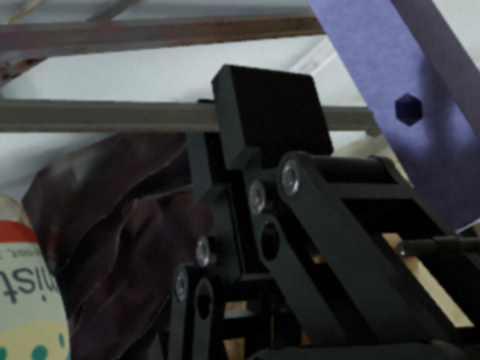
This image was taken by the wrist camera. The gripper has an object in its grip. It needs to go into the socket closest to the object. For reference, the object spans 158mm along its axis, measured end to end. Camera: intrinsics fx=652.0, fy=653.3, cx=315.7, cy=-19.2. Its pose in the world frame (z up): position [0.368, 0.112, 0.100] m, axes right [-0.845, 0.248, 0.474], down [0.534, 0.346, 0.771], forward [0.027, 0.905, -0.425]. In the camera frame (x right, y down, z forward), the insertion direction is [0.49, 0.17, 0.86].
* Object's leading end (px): (368, 118)
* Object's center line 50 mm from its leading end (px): (150, 117)
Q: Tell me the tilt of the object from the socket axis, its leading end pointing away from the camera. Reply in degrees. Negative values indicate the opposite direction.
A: -24
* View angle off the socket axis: 21 degrees
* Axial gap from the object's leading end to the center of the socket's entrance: 25.1 mm
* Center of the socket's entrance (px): (408, 109)
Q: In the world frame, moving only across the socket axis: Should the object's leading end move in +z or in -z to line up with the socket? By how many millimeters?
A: -z, 1.8 mm
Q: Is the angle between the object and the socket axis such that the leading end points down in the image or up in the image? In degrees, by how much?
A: Down, 1 degree
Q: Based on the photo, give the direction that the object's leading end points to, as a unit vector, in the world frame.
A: [-0.60, 0.77, 0.23]
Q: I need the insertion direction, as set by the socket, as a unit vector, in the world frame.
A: [-0.30, 0.95, 0.00]
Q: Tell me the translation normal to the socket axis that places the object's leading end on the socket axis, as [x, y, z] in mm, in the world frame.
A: [-0.8, -0.3, -1.8]
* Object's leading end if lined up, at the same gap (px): (366, 109)
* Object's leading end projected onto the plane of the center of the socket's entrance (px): (409, 117)
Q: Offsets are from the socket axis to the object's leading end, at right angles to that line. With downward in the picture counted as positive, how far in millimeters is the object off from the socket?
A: +2.0 mm
